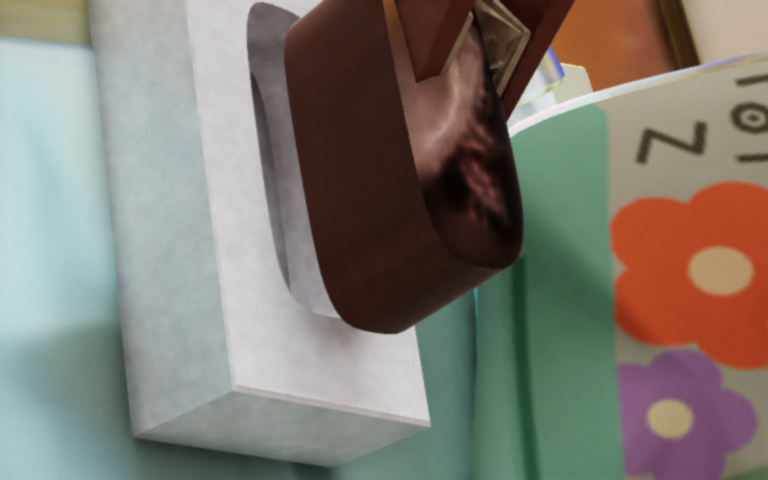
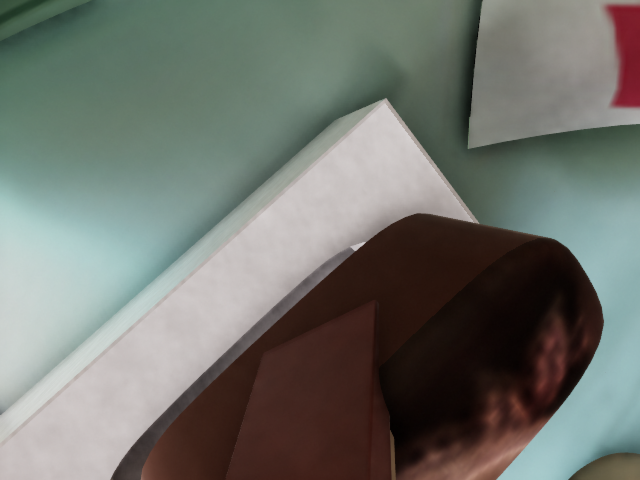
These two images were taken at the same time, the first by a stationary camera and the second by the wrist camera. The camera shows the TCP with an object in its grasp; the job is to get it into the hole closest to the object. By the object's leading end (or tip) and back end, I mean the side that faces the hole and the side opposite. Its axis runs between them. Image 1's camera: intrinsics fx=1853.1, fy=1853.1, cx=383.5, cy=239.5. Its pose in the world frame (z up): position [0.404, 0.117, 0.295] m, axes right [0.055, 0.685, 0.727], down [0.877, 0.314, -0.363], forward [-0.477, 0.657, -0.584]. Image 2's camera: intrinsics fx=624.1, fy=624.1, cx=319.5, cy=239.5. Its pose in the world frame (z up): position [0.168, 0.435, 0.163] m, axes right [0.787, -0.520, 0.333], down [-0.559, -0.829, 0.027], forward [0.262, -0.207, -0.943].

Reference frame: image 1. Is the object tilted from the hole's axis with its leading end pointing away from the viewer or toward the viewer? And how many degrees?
5 degrees away
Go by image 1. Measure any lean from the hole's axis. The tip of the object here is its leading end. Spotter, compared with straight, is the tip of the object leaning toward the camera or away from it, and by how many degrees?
Away from the camera, 5°
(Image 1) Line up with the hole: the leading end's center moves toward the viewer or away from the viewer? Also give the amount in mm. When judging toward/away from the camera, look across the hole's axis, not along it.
3.4 mm away
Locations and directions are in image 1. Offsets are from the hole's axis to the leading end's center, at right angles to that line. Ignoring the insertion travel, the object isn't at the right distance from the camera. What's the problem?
It's too close to the camera.
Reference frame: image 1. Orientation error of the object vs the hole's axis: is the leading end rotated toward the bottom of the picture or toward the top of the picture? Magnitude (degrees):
6 degrees down
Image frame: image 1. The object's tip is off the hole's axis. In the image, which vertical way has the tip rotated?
Down
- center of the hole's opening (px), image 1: (302, 156)
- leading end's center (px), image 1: (347, 174)
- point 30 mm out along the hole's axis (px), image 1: (395, 104)
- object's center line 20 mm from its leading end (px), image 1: (401, 134)
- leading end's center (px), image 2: (318, 369)
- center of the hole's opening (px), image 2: (275, 393)
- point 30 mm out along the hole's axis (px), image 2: (322, 438)
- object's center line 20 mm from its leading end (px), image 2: (362, 408)
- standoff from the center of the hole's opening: 11.3 mm
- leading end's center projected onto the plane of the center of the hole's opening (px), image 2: (301, 357)
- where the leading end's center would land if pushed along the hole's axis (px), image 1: (312, 192)
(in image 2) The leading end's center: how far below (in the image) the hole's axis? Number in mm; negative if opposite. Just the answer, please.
-7.3
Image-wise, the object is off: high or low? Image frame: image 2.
High
